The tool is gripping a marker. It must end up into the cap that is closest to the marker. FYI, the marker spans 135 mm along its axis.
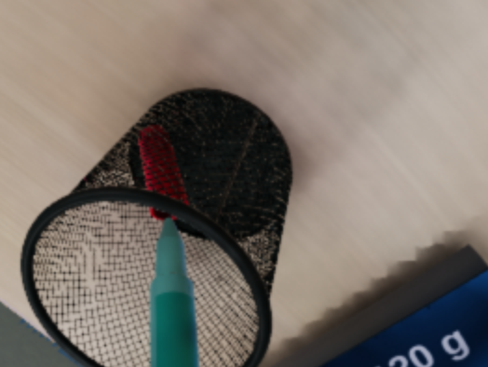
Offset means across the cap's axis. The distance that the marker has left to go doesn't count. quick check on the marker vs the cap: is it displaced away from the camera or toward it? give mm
toward the camera, 4 mm
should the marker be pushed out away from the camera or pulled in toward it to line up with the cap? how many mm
pushed out away from the camera, 4 mm
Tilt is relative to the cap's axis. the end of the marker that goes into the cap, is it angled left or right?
right
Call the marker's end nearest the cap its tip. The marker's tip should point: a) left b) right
a
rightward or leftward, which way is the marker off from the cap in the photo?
leftward
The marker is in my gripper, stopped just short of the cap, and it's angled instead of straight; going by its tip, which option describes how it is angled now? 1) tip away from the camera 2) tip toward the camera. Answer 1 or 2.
1
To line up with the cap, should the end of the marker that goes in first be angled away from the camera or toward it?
toward
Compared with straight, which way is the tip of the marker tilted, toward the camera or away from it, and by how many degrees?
Away from the camera, 13°
